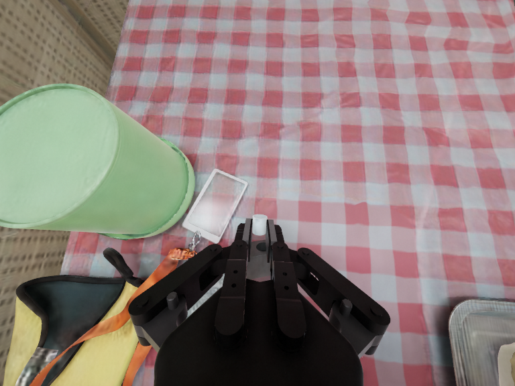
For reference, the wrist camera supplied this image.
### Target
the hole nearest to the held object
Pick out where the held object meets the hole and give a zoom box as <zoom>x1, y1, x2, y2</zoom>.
<zoom>220, 190, 320, 290</zoom>
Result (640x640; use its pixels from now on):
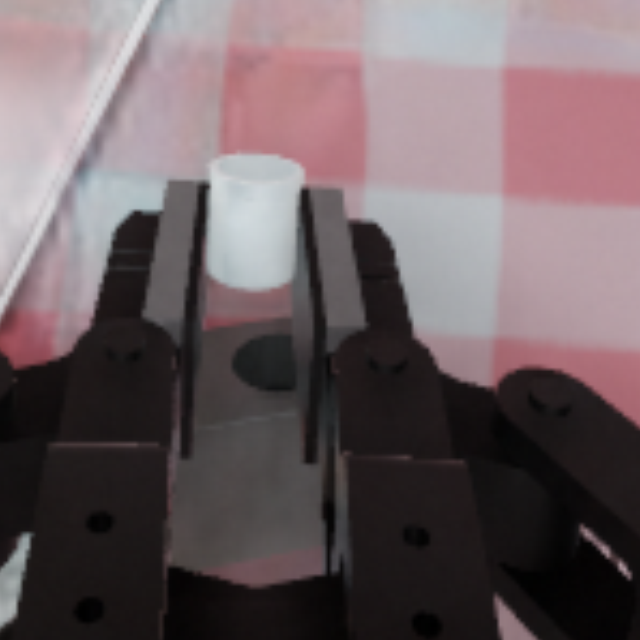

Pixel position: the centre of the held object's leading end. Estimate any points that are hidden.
[250, 273]

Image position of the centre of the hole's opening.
[278, 361]

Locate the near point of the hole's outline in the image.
[280, 391]

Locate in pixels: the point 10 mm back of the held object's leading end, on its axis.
[254, 213]

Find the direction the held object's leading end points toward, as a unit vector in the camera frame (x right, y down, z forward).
[-0.05, 0.98, 0.19]

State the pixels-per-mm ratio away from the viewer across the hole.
3.8

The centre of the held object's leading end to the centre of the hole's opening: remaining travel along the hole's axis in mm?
18.3 mm

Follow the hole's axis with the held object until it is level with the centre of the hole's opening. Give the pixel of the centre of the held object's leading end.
[255, 371]

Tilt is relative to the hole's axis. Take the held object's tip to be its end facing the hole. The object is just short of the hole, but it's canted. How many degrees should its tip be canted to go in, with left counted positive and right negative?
-5.6°

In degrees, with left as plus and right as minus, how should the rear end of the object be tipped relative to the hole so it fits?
+5.6°

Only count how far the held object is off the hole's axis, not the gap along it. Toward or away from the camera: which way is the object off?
Toward the camera

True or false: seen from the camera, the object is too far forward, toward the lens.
True

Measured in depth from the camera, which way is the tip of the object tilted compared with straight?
Toward the camera

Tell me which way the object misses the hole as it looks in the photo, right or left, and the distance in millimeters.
Left, 3.9 millimeters
